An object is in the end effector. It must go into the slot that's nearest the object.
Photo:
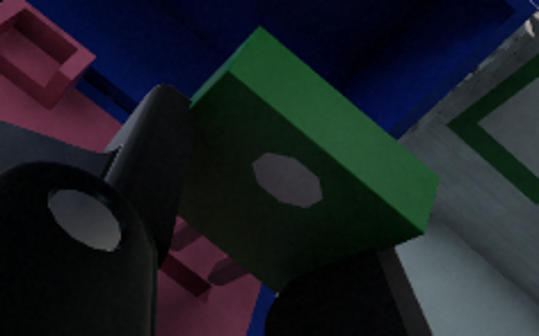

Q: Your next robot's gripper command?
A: Swing the object's tail end 4 degrees toward the top of the picture and 15 degrees to the far side, pivoting on its leading end. Shift the object 0.6 mm to the near side. Then push it straight in.
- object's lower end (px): (167, 245)
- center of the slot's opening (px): (156, 255)
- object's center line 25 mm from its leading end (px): (230, 202)
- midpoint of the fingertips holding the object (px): (235, 208)
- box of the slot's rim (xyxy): [99, 209, 210, 300]
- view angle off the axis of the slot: 40 degrees
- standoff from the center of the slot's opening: 3.2 mm
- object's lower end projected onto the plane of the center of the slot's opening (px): (158, 253)
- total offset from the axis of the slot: 0.6 mm
